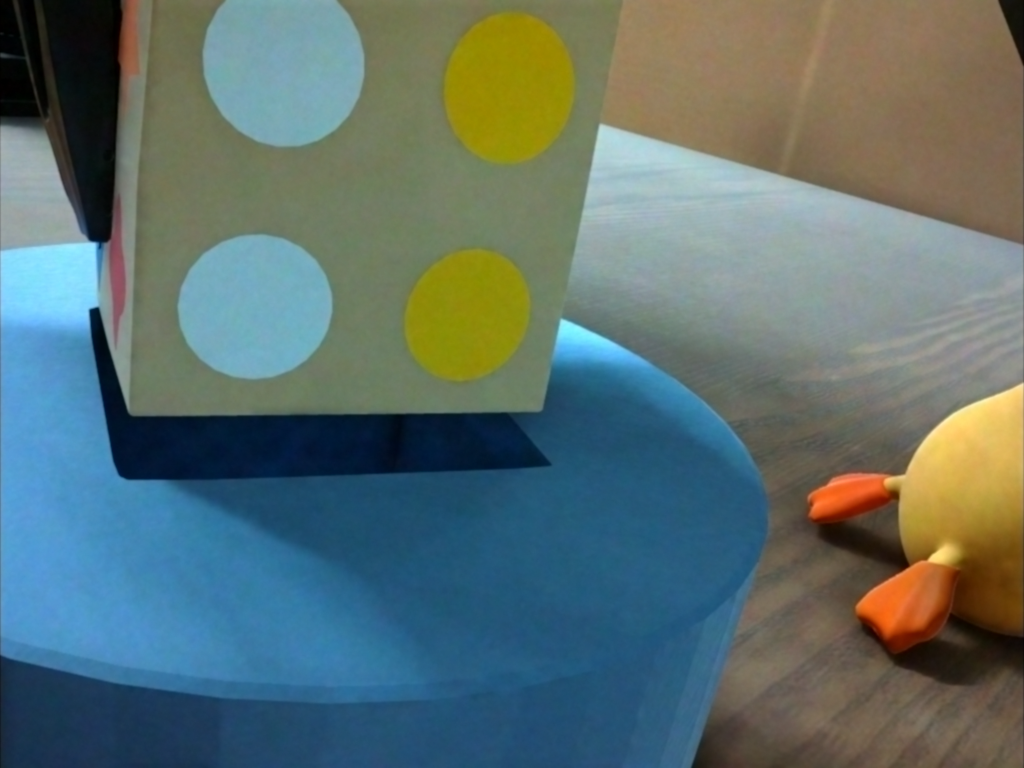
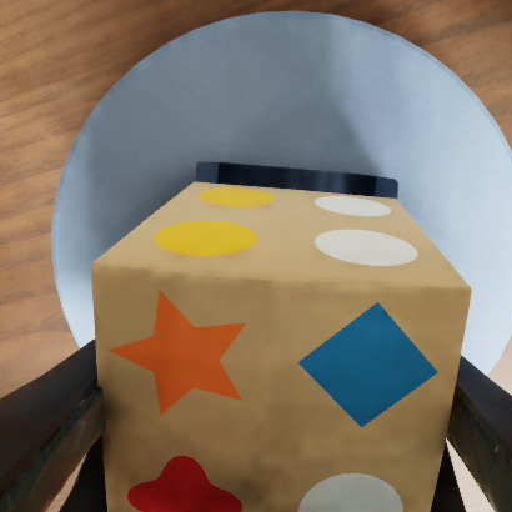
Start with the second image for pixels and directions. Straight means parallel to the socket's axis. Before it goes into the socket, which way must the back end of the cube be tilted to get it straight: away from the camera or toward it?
The back end must be tilted 4.6° toward the camera.

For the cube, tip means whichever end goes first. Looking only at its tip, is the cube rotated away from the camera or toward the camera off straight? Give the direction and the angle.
Toward the camera, 4.6°

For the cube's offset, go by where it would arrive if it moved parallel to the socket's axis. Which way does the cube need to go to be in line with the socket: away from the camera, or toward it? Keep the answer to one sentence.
It needs to go toward the camera.

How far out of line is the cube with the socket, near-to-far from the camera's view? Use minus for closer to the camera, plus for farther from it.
+3.3 mm

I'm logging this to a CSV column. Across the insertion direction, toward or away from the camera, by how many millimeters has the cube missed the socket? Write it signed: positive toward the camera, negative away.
-3.3
